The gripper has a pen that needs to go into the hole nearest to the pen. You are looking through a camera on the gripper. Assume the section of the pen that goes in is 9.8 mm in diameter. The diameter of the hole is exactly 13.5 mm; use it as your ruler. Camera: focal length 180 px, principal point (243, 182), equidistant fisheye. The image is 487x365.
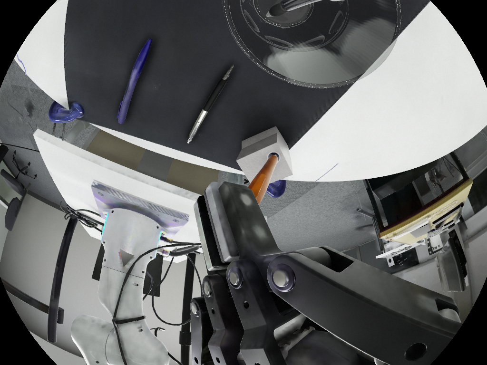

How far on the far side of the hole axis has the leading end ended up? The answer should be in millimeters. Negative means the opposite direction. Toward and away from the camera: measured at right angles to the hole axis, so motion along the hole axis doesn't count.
-4

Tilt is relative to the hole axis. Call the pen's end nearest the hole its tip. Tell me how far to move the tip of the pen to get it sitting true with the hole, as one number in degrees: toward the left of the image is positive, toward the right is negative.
7°

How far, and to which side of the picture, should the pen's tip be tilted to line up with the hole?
7° to the left

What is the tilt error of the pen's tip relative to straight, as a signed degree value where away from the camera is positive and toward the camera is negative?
+10°
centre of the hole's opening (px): (273, 157)
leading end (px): (275, 155)
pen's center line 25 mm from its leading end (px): (272, 161)
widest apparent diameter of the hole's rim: 12 px
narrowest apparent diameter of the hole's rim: 10 px
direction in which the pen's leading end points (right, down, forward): [0.30, -0.38, 0.88]
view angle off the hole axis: 25°

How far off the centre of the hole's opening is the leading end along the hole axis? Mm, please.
Can't tell exactly from this far: about 0 to 13 mm. A closer look would help.
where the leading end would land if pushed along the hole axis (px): (275, 154)
